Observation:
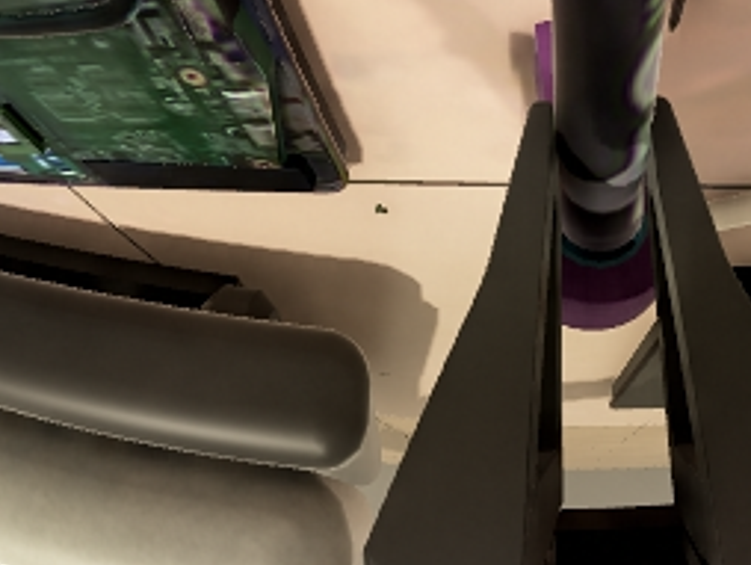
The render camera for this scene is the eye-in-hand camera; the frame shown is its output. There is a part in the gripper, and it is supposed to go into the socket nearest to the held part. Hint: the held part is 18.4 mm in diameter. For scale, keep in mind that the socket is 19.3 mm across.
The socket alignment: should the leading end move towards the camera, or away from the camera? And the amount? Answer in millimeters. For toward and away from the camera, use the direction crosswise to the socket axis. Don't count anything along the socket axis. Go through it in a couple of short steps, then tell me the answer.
Leading end at (600, 214), socket at (598, 220)
Gap along the axis ≈ 3.1 mm
Pushed straight in, it lands at (599, 220)
Its miss has a component of 0.3 px away from the camera
Scale that way ≈ 4.12 px/mm
Offset = 0.3 / 4.12 = 0.1 mm
Final answer: 0.1 mm towards

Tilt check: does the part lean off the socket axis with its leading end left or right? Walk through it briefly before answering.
Leading end at (600, 214)
50 mm back along its center line: (605, 70)
If it were straight, that would be at (629, 73)
The difference has a component of 23.5 px left
At about 6.63 px/mm, that's 23.5 / 6.63 = 3.5 mm
Its back end leans asin(3.5 / 50) = 4° that way, so its leading end points right
Final answer: right

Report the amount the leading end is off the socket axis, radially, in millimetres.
0.2
